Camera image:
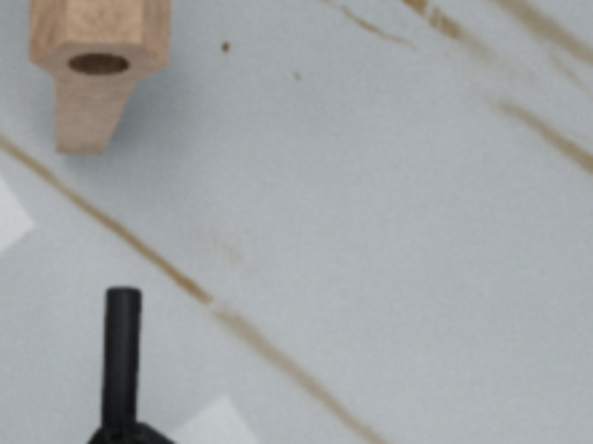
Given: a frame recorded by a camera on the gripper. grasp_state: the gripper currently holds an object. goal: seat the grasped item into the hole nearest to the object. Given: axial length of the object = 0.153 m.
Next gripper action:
Move the object 5.1 mm left and 3.4 mm away from the camera. Then push it straight in.
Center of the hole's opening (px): (98, 64)
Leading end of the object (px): (123, 287)
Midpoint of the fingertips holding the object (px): (115, 437)
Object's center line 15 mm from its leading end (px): (119, 384)
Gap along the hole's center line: 33.3 mm
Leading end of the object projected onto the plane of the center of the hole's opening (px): (132, 57)
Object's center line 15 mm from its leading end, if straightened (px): (120, 384)
